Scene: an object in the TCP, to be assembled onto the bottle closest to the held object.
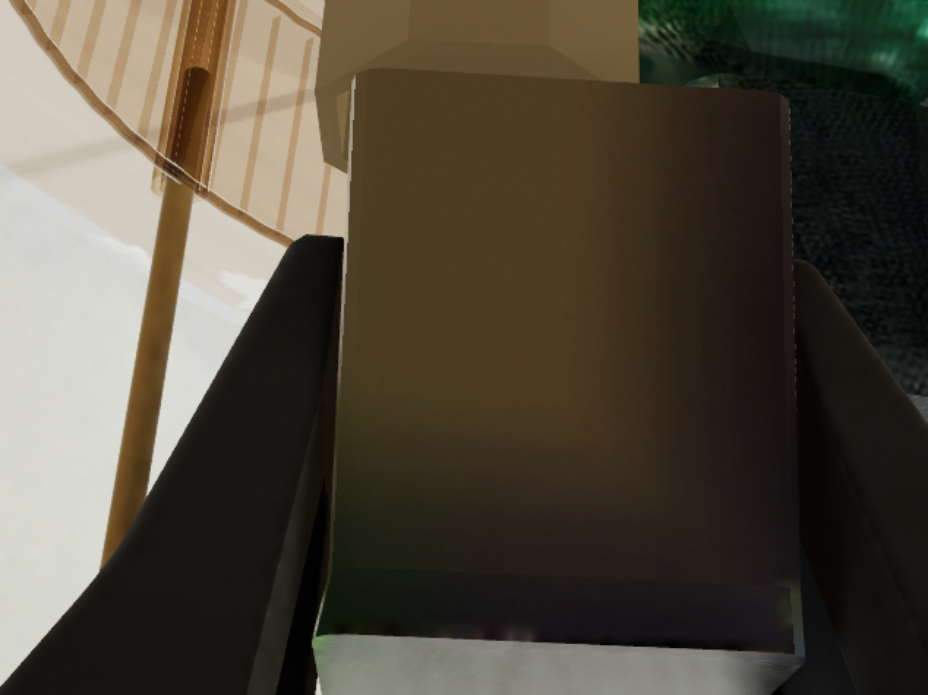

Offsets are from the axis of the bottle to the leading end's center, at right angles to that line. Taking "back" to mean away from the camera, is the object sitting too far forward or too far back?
too far back
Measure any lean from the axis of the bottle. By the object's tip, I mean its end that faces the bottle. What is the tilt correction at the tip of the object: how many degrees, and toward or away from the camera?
2.9° away from the camera
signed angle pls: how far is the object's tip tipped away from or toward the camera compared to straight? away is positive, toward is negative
-2.9°
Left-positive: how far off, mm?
-6 mm
